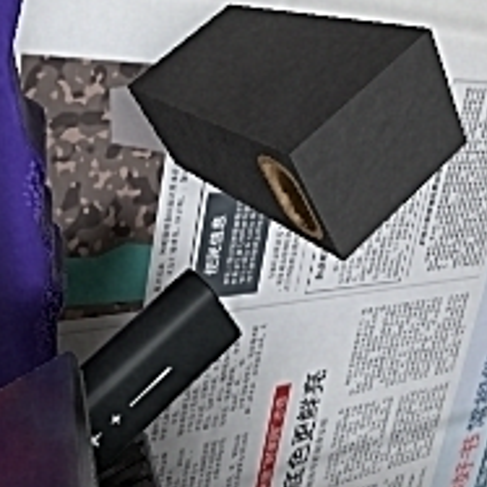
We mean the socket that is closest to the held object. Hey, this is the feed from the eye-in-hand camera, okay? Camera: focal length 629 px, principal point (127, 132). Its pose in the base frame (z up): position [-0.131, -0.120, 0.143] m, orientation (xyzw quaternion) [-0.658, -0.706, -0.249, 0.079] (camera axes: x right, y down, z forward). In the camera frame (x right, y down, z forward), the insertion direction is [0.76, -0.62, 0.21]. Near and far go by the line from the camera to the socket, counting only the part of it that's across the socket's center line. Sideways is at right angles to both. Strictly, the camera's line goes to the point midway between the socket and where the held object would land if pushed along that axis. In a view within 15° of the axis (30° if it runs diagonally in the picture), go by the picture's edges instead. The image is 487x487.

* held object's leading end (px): (215, 301)
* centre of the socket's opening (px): (290, 197)
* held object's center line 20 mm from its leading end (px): (148, 364)
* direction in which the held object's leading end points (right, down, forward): [0.75, -0.62, 0.20]
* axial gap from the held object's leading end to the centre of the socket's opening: 30 mm
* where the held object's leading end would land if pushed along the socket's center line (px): (310, 213)
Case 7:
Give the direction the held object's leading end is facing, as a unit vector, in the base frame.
[-0.65, 0.76, 0.00]
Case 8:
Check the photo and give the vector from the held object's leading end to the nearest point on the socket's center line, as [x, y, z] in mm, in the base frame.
[-1.7, -1.4, -6.0]
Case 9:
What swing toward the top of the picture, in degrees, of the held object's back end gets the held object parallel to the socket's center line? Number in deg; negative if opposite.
0
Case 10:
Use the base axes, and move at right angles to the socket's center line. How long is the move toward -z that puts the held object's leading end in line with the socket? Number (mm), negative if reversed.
6
